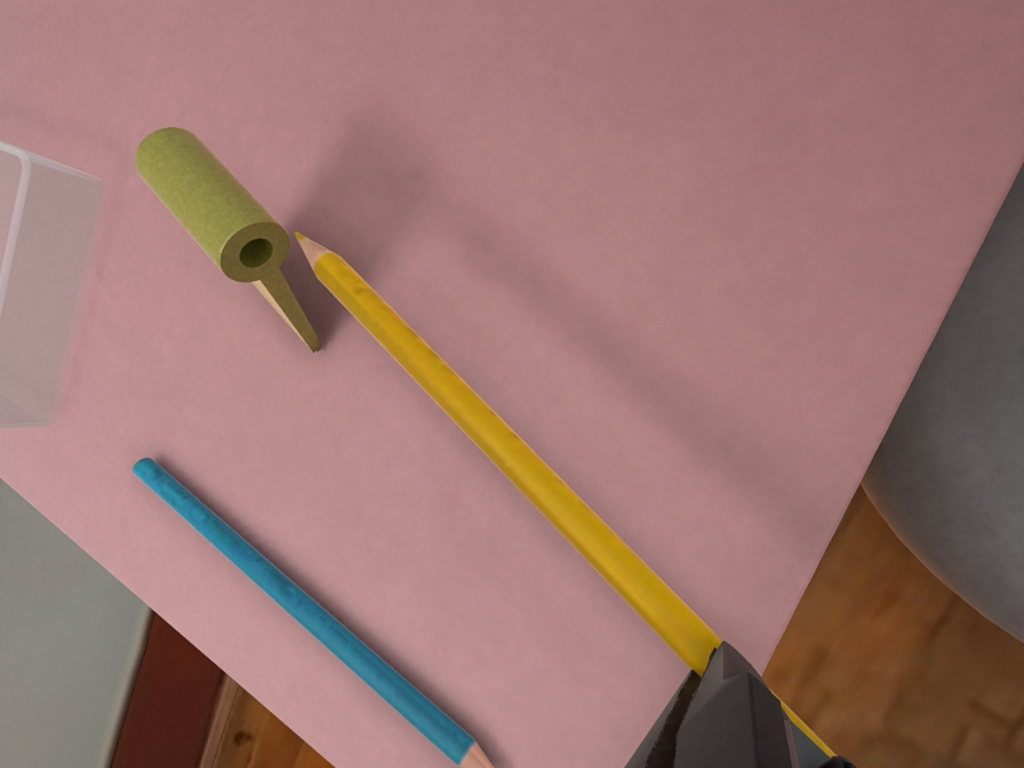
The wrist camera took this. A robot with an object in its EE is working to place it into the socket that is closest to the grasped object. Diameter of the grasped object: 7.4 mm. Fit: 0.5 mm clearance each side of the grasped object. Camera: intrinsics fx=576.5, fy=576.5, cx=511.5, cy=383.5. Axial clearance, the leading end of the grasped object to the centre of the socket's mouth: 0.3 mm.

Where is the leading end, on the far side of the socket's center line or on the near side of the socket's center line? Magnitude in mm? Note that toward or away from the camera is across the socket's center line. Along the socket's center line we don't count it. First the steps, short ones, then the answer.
Leading end at [295, 232], socket at [256, 253]
Gap along the axis ≈ 0.3 mm
Pushed straight in, it lands at [294, 232]
Its miss has a component of 8.0 px to the far side
Scale that way ≈ 3.07 px/mm
Offset = 8.0 / 3.07 = 2.6 mm
Answer: 2.6 mm to the far side
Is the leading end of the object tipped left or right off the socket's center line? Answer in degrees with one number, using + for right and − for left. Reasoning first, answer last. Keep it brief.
Leading end at [295, 232]
50 mm back along its center line: [426, 366]
If it were straight, that would be at [425, 368]
The difference has a component of 1.8 px right
At about 4.63 px/mm, that's 1.8 / 4.63 = 0.4 mm
Its tail end leans asin(0.4 / 50) = 0° that way
Answer: 0
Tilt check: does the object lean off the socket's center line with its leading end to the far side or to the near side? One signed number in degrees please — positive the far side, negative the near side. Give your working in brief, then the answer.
Leading end at [295, 232]
50 mm back along its center line: [426, 366]
If it were straight, that would be at [425, 368]
The difference has a component of 1.0 px to the near side
At about 1.95 px/mm, that's 1.0 / 1.95 = 0.5 mm
Its tail end leans asin(0.5 / 50) = 1° that way, so its leading end points to the far side
Answer: 1
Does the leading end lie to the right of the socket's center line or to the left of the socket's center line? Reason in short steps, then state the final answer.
Leading end at [295, 232], socket at [256, 253]
Gap along the axis ≈ 0.3 mm
Pushed straight in, it lands at [294, 232]
Its miss has a component of 42.5 px right
Scale that way ≈ 4.21 px/mm
Offset = 42.5 / 4.21 = 10.1 mm
Answer: Right
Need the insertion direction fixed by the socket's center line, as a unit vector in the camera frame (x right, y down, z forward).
[-0.68, -0.67, 0.30]
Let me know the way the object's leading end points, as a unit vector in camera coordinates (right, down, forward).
[-0.68, -0.66, 0.31]
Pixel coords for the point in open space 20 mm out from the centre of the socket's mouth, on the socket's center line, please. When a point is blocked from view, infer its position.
[304, 306]
